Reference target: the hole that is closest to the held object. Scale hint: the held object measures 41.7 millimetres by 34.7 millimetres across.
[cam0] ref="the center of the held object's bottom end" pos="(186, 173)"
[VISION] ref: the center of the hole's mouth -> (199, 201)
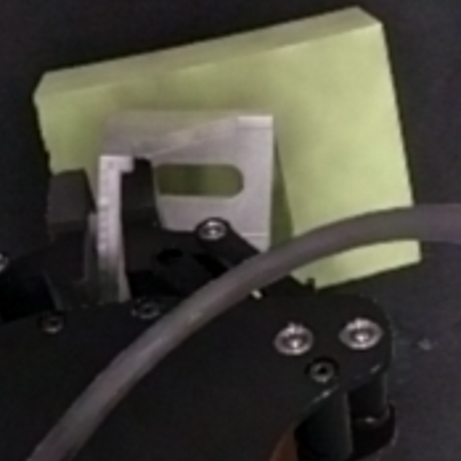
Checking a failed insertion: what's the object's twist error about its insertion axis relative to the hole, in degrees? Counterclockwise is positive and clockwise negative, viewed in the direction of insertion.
-13°

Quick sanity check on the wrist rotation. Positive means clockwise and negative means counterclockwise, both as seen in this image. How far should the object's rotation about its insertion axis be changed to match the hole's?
-13°

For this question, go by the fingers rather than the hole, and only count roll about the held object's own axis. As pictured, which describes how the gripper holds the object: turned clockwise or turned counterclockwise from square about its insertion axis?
It's held turned clockwise from square.

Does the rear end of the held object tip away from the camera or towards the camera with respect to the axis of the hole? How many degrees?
Towards, 1 degree

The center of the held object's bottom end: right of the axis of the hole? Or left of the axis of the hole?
Left

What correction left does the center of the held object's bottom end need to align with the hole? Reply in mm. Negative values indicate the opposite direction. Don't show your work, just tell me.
-2.1

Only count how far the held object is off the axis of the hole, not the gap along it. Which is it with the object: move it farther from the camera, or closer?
Move it farther from the camera, 8.8 mm.

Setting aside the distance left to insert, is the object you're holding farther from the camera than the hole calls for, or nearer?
Nearer

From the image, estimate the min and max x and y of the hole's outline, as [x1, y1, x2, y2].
[97, 116, 297, 279]

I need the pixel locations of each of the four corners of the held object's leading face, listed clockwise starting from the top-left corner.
(111, 156), (260, 158), (259, 188), (111, 187)

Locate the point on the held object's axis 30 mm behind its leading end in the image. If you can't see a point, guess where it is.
(192, 218)

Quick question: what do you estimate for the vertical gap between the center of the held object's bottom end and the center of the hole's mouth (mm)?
2.5 mm

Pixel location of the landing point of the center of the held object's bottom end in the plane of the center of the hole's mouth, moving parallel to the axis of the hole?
(185, 170)
